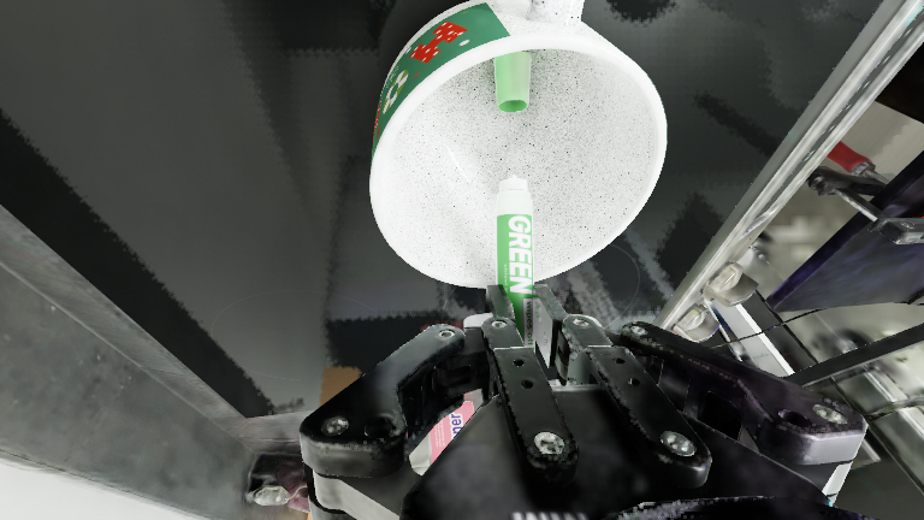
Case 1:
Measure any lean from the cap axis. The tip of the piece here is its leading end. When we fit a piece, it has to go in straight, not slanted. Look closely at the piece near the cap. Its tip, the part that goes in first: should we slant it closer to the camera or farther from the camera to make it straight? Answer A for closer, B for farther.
A
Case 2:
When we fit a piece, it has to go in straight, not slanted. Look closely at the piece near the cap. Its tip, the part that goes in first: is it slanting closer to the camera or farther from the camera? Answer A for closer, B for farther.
B
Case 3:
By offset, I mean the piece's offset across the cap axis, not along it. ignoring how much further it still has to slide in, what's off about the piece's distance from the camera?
it's too close
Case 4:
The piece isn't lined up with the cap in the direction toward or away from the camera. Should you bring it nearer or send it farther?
Farther
